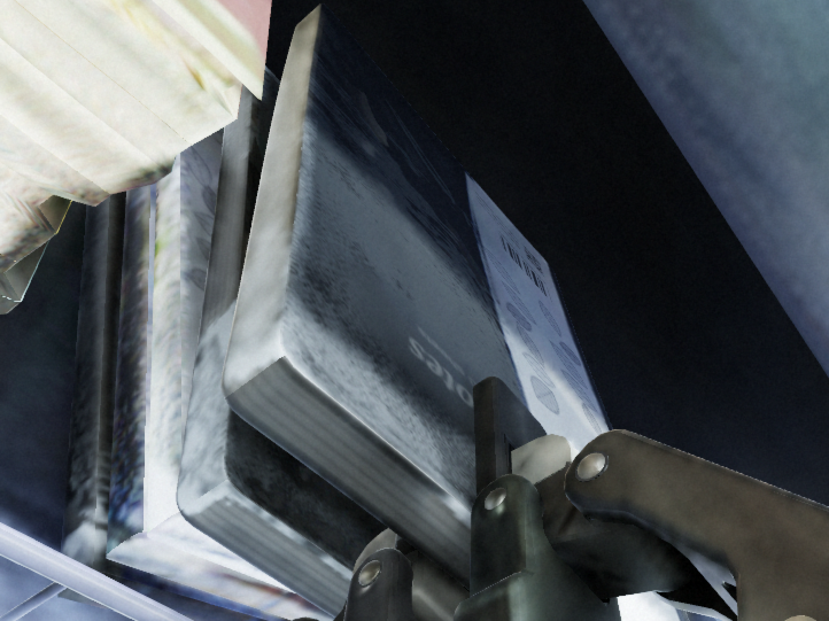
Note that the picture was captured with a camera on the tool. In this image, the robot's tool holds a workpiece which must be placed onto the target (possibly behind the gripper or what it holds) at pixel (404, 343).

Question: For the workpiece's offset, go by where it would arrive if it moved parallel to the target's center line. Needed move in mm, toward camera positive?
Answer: -24 mm

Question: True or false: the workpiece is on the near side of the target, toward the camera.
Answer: True

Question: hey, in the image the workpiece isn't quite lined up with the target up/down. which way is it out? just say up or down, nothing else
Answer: down

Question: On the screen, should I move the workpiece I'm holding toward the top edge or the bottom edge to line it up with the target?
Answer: top

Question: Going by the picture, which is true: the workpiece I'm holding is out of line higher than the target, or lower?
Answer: lower
